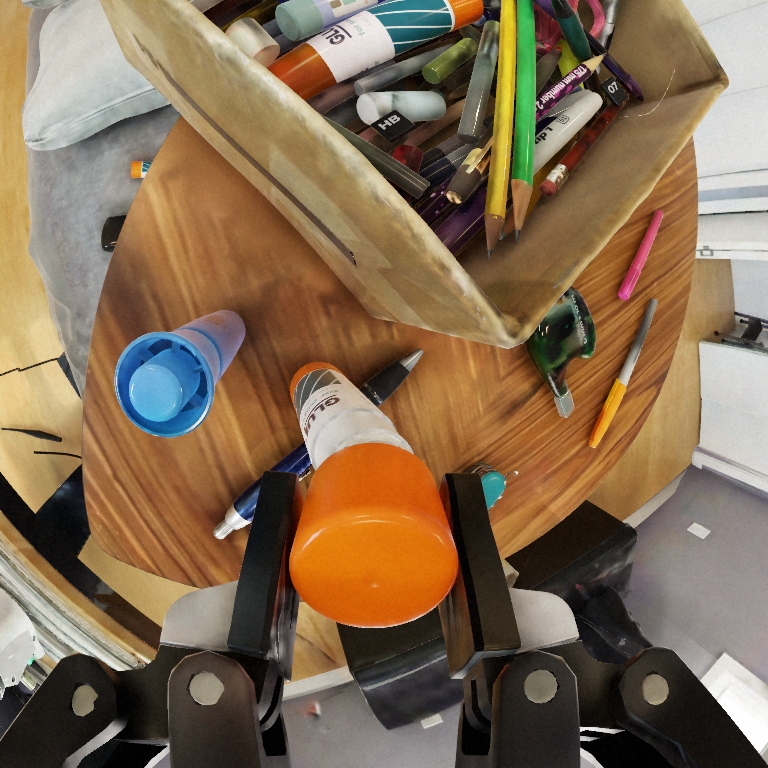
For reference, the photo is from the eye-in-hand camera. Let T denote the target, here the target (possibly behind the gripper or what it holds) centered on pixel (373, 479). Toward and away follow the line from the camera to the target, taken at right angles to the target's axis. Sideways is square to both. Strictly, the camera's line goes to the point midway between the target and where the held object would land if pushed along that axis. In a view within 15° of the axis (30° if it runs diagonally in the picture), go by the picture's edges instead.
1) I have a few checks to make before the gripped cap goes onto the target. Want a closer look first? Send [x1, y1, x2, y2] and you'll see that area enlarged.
[240, 400, 460, 620]
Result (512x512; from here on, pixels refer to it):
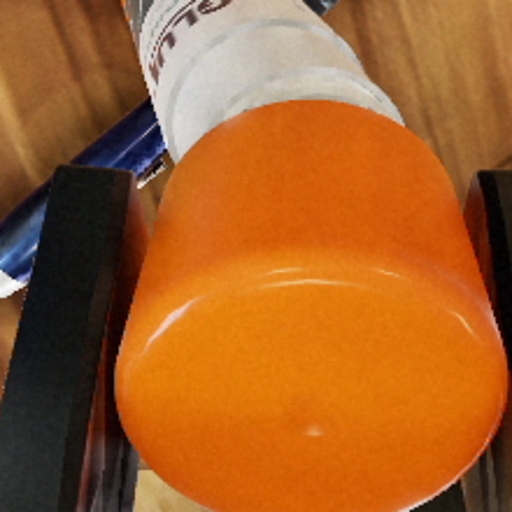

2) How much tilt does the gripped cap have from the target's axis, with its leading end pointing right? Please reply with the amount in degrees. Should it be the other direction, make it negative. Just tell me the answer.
13

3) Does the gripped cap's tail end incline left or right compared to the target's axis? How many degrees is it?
left, 13 degrees

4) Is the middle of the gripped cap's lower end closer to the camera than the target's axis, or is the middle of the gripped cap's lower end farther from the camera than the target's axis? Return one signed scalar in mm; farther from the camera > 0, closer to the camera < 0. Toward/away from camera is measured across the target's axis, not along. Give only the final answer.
-3

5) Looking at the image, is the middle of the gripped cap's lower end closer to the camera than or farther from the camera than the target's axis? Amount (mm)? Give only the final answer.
closer, 3 mm
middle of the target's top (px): [310, 184]
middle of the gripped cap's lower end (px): [309, 232]
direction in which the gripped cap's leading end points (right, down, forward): [-0.06, -0.24, 0.97]
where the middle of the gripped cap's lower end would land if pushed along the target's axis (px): [274, 174]
